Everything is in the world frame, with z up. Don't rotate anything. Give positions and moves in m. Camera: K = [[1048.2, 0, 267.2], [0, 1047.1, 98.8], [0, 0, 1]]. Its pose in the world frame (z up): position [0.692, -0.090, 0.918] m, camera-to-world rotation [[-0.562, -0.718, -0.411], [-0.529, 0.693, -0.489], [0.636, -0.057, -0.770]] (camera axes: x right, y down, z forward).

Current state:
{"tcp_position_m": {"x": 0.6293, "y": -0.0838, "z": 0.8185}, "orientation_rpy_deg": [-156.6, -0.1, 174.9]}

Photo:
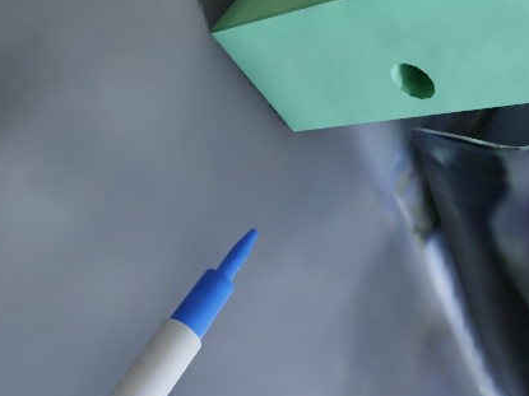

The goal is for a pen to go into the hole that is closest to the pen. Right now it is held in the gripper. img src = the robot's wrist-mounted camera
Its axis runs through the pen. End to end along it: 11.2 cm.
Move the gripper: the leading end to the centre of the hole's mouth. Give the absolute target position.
{"x": 0.6245, "y": -0.1174, "z": 0.8225}

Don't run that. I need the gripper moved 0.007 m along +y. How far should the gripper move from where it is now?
{"x": 0.0000, "y": 0.0070, "z": 0.0000}
